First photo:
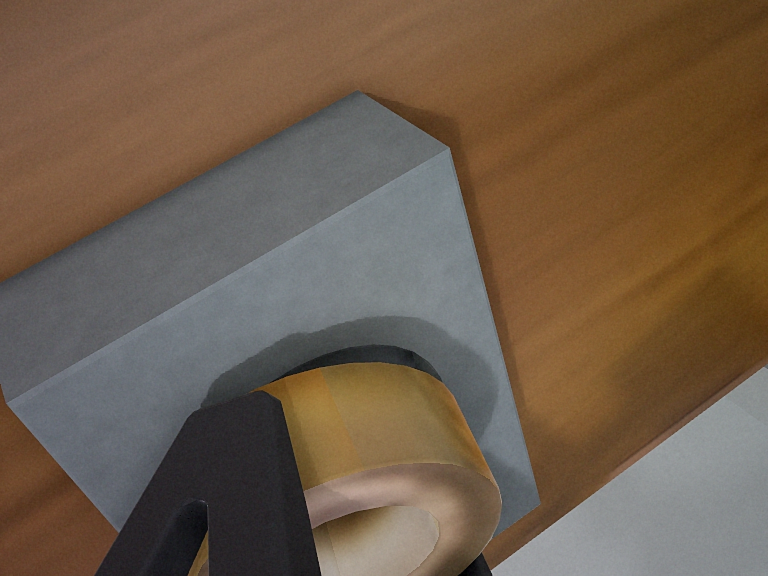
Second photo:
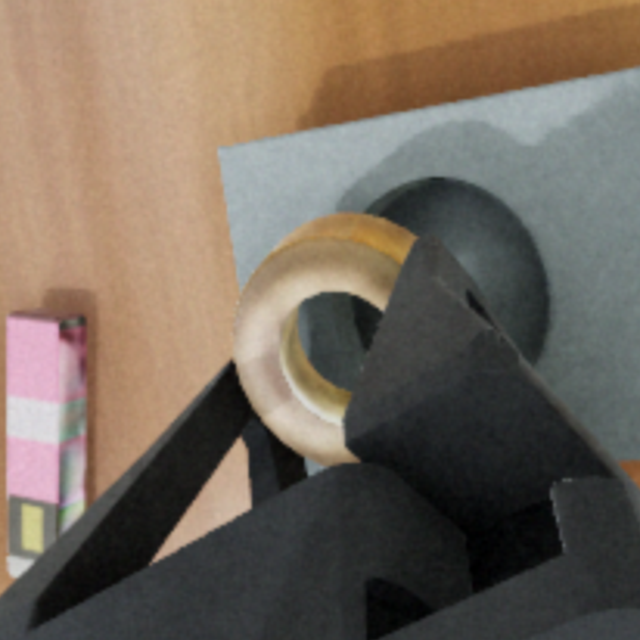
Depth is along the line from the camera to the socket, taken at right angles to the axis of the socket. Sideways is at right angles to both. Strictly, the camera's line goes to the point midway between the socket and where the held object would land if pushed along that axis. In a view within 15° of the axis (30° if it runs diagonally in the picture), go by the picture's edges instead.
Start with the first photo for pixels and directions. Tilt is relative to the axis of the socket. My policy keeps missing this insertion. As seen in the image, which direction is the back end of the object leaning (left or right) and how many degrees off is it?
Left, 15 degrees
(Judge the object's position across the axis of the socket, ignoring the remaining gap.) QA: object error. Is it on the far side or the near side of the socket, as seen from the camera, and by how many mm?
Near side, 13.6 mm
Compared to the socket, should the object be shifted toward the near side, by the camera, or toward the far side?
Toward the far side, 13.6 mm.
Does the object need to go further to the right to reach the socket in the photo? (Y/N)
Y
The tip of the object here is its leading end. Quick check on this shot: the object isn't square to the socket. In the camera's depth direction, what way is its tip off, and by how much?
Toward the camera, 5°
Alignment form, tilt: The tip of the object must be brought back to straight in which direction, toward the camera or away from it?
The tip must be brought back 5° away from the camera.
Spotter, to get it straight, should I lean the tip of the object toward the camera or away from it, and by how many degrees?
Away from the camera, 5°
